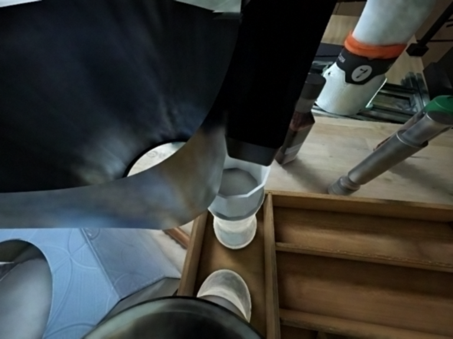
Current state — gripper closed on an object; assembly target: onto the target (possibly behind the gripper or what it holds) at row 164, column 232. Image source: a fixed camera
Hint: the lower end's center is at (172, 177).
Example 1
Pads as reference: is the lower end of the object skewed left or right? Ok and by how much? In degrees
0°

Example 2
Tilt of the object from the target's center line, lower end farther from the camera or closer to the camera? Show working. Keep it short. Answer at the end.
If it were straight, the object would be seen about 38° from end-on
It's seen about 34° from end-on
Its rear end leans 38 - 34 = 4° closer to the camera, so its lower end points farther from the camera
Answer: farther

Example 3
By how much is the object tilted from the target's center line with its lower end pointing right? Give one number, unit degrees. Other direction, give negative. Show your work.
Lower end at (172, 177)
50 mm back along its center line: (89, 57)
If it were straight, that would be at (81, 53)
The difference has a component of 9.9 px right
At about 5.56 px/mm, that's 9.9 / 5.56 = 1.8 mm
Its rear end leans asin(1.8 / 50) = 2° that way, so its lower end points left
Answer: -2

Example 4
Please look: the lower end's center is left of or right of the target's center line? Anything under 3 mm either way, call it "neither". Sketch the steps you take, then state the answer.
Lower end at (172, 177), target at (232, 164)
Gap along the axis ≈ 8.5 mm
Pushed straight on, it lands at (178, 185)
Its miss has a component of 58.0 px left
Scale that way ≈ 1.82 px/mm
Offset = 58.0 / 1.82 = 31.9 mm
Answer: left

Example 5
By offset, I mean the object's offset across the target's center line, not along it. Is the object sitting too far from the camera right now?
No
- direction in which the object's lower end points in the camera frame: [0.00, 0.51, 0.86]
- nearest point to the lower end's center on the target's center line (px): (232, 154)
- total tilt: 4°
